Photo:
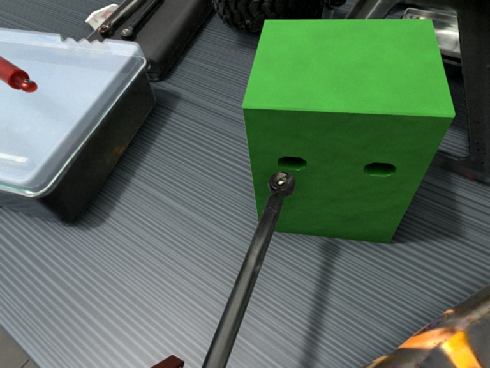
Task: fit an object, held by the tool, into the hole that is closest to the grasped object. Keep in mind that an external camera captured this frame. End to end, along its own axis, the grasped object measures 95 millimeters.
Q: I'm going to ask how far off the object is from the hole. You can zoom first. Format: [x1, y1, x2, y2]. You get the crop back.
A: [210, 150, 350, 290]
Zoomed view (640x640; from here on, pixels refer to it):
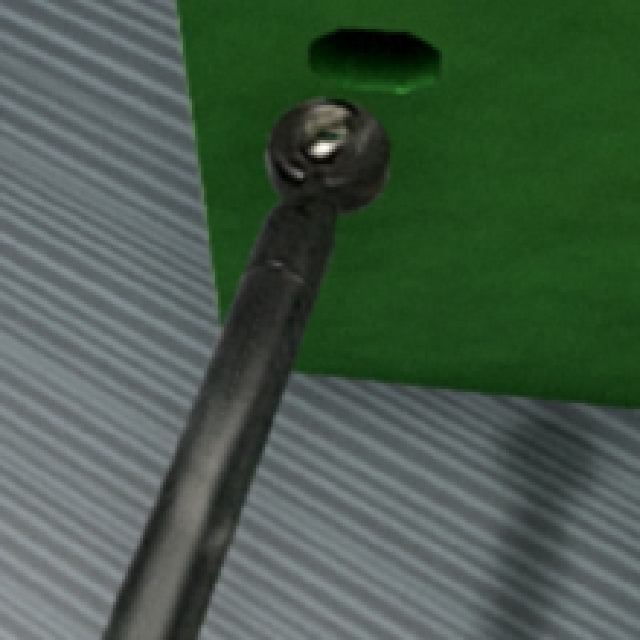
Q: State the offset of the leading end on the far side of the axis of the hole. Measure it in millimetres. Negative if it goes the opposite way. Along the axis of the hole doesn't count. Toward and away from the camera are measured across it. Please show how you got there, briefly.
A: Leading end at x=345, y=111, hole at x=374, y=61
Gap along the axis ≈ 6.2 mm
Pushed straight in, it lands at x=353, y=51
Its miss has a component of 7.0 px toward the camera
Scale that way ≈ 7.87 px/mm
Offset = 7.0 / 7.87 = 0.9 mm
Answer: -0.9
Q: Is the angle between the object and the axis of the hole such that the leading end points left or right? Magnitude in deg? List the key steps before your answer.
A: Leading end at x=345, y=111
30 mm back along its center line: x=223, y=430
If it were straight, that would be at x=297, y=459
The difference has a component of 77.0 px left
At about 14.74 px/mm, that's 77.0 / 14.74 = 5.2 mm
Its back end leans asin(5.2 / 30) = 10° that way, so its leading end points right
Answer: right, 10 degrees
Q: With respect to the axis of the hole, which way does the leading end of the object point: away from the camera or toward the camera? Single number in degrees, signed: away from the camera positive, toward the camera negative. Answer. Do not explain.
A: +3
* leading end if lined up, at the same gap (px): x=366, y=121
